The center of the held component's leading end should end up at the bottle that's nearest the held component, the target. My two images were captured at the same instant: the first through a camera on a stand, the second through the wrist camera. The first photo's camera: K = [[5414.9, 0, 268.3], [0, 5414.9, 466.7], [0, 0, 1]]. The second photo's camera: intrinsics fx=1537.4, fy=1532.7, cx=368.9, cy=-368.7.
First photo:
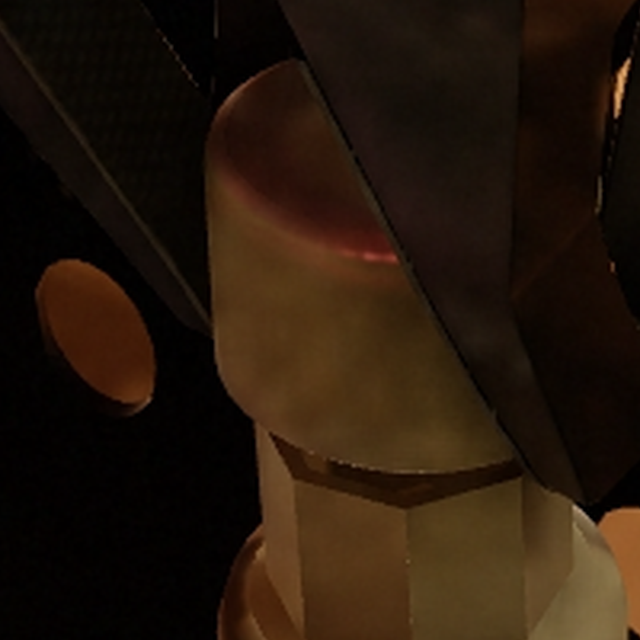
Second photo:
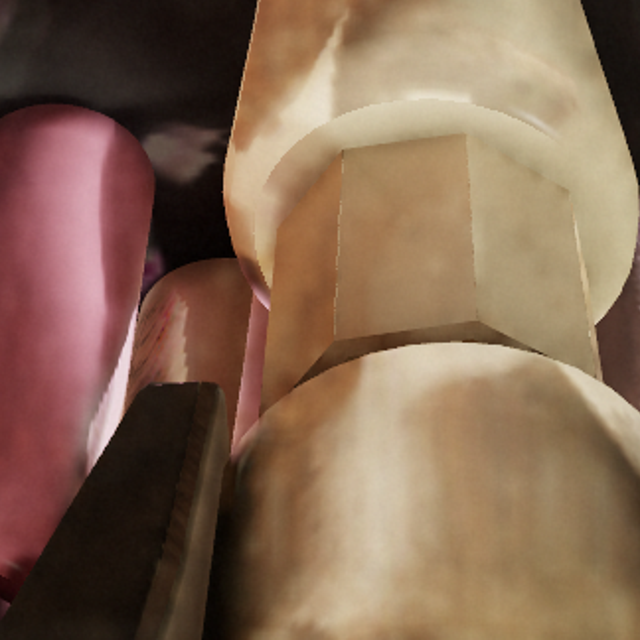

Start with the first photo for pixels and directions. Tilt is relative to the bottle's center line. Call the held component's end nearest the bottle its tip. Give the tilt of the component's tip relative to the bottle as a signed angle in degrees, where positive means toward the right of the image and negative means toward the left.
-2°
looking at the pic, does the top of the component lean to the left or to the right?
right
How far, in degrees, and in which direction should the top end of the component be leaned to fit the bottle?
2° to the left
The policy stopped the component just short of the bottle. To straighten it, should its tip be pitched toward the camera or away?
Its tip should be pitched away from the camera.
